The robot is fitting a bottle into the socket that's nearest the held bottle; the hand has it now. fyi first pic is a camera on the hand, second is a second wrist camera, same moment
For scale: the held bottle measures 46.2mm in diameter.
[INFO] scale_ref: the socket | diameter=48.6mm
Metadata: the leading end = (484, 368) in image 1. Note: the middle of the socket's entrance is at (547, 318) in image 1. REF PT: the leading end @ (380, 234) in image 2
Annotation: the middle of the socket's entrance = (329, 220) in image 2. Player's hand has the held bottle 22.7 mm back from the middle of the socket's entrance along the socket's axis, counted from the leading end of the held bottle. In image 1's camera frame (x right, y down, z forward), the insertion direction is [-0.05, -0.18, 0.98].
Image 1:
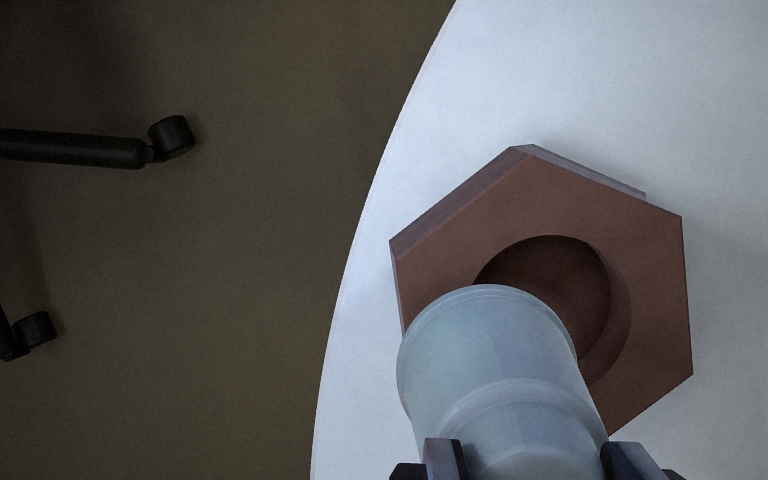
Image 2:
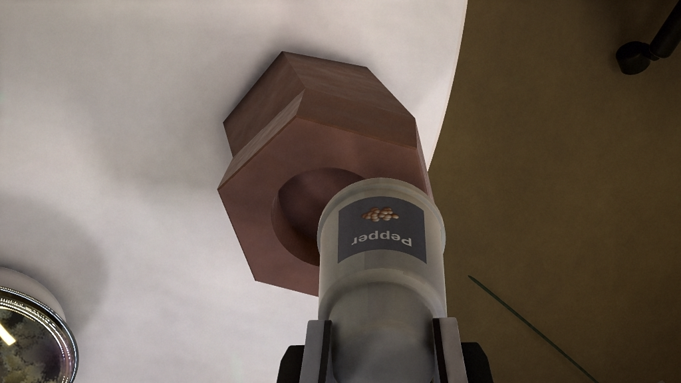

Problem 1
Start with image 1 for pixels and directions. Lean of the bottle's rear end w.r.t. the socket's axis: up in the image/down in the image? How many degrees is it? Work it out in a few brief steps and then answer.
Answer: Leading end at (484, 368)
50 mm back along its center line: (517, 463)
If it were straight, that would be at (526, 449)
The difference has a component of 14.4 px down in the image
At about 4.63 px/mm, that's 14.4 / 4.63 = 3.1 mm
Its rear end leans asin(3.1 / 50) = 4° that way, so its leading end points up in the image
Answer: Down, 4°
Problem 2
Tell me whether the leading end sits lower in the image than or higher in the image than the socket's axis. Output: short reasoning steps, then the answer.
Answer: Leading end at (484, 368), socket at (547, 318)
Gap along the axis ≈ 22.7 mm
Pushed straight in, it lands at (471, 342)
Its miss has a component of 22.4 px down in the image
Scale that way ≈ 3.37 px/mm
Offset = 22.4 / 3.37 = 6.6 mm
Answer: Lower
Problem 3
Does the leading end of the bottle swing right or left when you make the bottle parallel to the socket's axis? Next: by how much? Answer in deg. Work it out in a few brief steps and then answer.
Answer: Leading end at (484, 368)
50 mm back along its center line: (517, 463)
If it were straight, that would be at (526, 449)
The difference has a component of 8.6 px left
At about 4.88 px/mm, that's 8.6 / 4.88 = 1.8 mm
Its rear end leans asin(1.8 / 50) = 2° that way, so its leading end points right
Answer: Left, 2°
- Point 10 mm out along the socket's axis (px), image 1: (556, 328)
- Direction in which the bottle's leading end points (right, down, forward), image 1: [-0.02, -0.24, 0.97]
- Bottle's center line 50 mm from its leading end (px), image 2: (382, 318)
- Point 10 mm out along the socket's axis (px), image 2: (327, 233)
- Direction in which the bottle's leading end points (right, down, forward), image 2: [0.05, -0.44, 0.90]
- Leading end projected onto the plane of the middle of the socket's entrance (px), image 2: (382, 202)
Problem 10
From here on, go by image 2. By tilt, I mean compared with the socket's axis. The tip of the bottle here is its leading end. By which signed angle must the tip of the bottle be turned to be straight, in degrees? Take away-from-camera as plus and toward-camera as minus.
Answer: -4°
